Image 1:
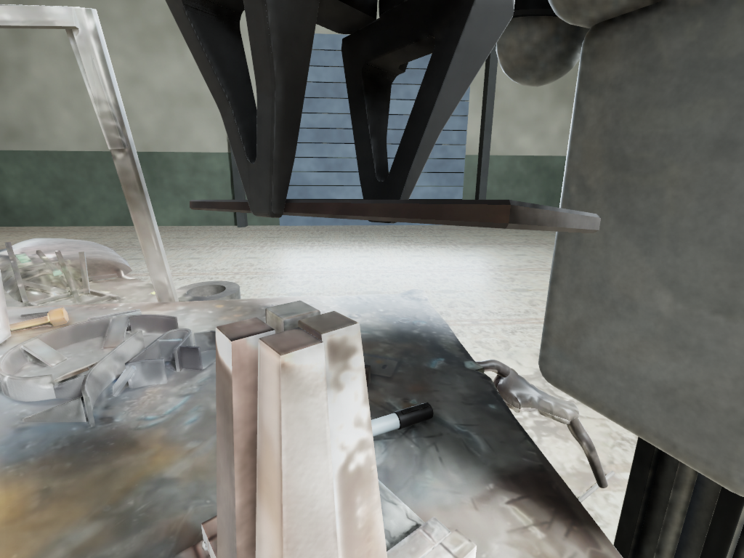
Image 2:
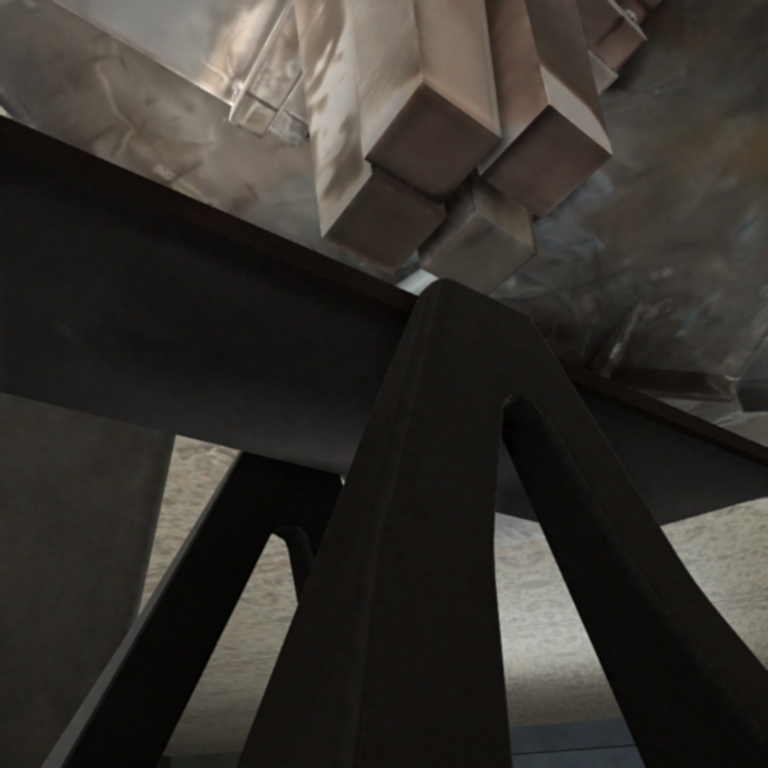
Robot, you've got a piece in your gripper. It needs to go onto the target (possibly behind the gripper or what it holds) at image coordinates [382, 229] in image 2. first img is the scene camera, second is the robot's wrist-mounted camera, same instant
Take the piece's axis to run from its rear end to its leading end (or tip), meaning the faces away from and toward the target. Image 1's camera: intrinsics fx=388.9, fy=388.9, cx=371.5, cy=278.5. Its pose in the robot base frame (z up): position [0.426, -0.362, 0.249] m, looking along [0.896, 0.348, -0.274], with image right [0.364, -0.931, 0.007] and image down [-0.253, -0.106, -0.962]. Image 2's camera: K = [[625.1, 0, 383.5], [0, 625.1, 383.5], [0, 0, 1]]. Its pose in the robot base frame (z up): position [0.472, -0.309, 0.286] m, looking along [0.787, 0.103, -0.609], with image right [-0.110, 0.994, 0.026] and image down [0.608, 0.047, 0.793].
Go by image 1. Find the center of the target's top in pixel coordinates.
[328, 320]
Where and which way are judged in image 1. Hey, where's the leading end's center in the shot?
[329, 217]
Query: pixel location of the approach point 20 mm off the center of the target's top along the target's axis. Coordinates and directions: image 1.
[327, 267]
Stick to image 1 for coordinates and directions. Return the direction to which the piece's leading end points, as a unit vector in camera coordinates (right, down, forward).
[-0.06, 0.99, 0.15]
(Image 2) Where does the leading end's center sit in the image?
[376, 392]
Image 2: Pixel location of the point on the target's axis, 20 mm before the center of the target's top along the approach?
[385, 309]
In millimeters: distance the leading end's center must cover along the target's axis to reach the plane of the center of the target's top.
38 mm
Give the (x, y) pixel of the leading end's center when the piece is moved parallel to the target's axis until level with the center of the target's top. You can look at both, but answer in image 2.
[372, 222]
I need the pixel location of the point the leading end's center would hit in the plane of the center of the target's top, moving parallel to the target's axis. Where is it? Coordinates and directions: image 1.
[331, 323]
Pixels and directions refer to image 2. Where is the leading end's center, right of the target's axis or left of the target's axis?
left
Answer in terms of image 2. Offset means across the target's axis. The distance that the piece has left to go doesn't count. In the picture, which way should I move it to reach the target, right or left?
right
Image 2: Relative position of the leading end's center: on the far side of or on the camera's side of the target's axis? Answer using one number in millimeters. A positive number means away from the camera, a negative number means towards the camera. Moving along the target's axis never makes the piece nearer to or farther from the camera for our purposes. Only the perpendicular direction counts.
-2
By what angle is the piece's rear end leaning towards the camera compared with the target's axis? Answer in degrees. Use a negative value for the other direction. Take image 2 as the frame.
-8
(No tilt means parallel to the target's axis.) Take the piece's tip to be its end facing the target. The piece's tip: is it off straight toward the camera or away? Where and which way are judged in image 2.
Toward, by 8°.
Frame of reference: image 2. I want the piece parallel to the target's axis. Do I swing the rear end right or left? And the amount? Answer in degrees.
right, 1 degree
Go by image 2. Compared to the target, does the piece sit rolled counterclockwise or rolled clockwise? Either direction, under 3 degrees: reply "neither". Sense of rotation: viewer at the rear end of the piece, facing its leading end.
neither
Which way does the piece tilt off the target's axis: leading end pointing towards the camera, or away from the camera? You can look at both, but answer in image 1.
towards
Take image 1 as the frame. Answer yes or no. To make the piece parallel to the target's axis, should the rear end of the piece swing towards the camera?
yes
